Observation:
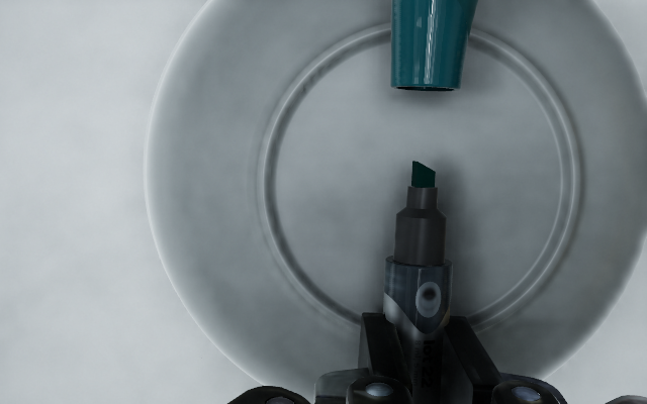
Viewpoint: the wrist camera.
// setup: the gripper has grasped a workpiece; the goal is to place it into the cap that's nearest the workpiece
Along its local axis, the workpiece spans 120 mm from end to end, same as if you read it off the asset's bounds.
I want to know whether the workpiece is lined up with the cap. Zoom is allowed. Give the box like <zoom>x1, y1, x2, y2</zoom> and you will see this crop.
<zoom>280, 60, 550, 330</zoom>
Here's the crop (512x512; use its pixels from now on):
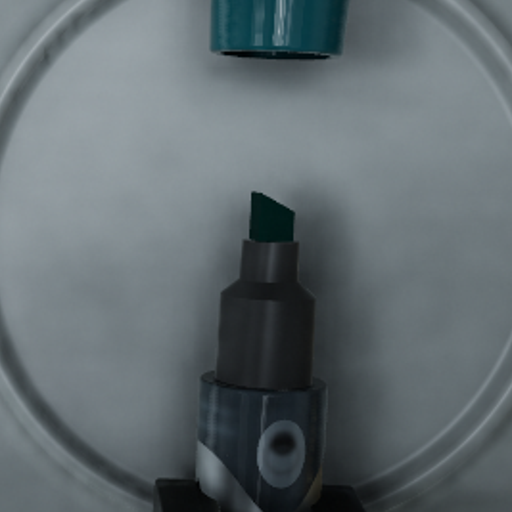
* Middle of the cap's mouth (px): [275, 55]
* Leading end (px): [267, 192]
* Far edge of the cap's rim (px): [275, 58]
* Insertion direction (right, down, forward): [0.05, -0.99, -0.11]
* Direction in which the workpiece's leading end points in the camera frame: [0.04, -0.99, -0.10]
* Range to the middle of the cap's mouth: 15.8 cm
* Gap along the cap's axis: 17 mm
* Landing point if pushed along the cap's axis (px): [276, 56]
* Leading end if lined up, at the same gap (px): [267, 192]

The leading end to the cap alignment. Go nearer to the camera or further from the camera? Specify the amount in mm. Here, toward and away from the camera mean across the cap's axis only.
Unclear from this view: probably between 11 mm nearer and 4 mm further. A closer look or another angle would help.
